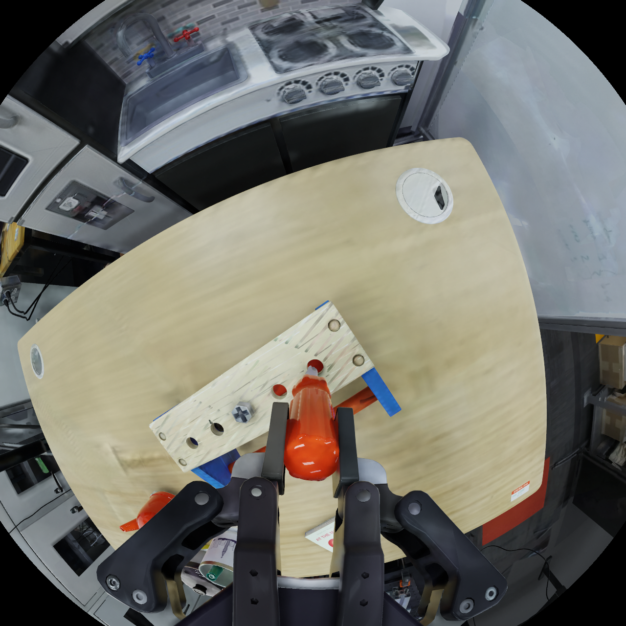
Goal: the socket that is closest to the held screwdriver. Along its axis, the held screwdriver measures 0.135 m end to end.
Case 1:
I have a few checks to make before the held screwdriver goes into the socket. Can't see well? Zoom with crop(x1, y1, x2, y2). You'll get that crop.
crop(270, 310, 370, 410)
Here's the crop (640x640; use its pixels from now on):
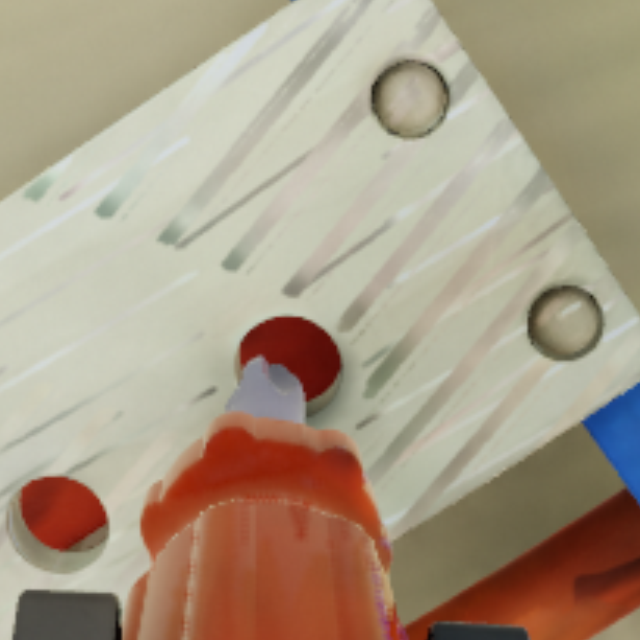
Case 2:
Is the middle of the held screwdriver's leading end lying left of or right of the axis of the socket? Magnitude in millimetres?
Left, 3.1 mm
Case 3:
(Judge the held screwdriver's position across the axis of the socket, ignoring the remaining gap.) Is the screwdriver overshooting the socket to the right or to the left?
left
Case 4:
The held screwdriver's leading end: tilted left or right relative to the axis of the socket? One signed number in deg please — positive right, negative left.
-4
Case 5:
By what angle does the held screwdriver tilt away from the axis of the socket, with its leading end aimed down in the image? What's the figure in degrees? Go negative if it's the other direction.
-3
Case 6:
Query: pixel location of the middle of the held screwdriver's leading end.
(264, 373)
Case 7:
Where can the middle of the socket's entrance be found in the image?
(287, 368)
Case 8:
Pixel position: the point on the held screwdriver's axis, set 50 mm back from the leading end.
(267, 503)
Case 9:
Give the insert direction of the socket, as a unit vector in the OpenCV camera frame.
[0.06, -0.02, 1.00]
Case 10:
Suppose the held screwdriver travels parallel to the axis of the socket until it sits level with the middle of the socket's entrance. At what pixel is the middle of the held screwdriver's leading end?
(265, 370)
